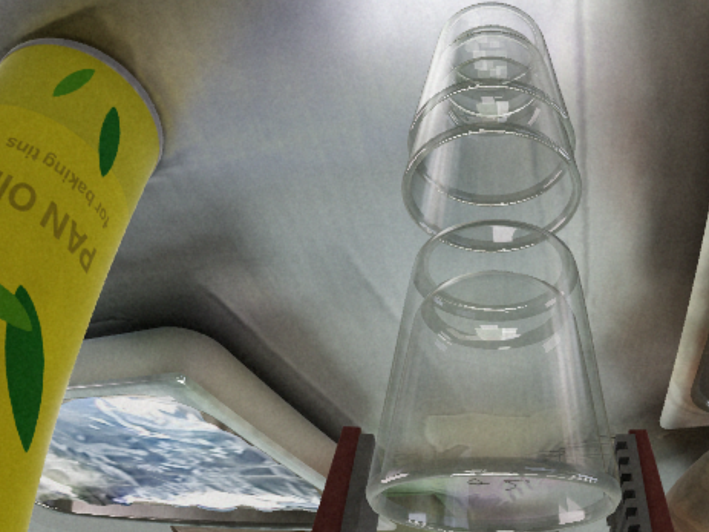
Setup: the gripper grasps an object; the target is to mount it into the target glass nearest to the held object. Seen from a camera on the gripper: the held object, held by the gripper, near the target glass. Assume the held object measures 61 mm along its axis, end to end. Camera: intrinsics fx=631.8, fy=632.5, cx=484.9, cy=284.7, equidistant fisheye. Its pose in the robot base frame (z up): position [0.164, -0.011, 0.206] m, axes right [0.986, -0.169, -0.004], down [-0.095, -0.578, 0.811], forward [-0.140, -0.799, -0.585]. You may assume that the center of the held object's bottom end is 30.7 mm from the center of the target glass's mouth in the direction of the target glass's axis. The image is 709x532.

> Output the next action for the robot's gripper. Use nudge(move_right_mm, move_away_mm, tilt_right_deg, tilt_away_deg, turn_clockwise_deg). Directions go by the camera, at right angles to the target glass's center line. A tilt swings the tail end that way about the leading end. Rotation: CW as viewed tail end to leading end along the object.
nudge(-0.8, 6.9, 0, -1, 0)
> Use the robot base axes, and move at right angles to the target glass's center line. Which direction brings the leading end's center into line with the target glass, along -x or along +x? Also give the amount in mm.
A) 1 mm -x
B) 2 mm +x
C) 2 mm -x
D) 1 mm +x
C
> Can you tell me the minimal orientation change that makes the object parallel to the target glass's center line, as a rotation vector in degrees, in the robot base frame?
[-1, 0, 0]
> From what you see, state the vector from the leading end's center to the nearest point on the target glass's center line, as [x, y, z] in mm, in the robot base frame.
[-1.9, -6.7, 0.0]
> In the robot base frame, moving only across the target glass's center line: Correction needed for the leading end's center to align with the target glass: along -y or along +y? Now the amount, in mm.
-y, 7 mm
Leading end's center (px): (495, 268)
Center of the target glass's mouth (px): (491, 197)
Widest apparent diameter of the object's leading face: 160 px
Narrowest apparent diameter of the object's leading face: 96 px
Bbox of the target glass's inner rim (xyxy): [408, 133, 575, 250]
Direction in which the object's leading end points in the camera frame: [0.01, -0.82, 0.57]
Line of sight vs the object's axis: 54 degrees
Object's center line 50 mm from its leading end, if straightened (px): (495, 461)
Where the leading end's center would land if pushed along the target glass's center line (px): (494, 180)
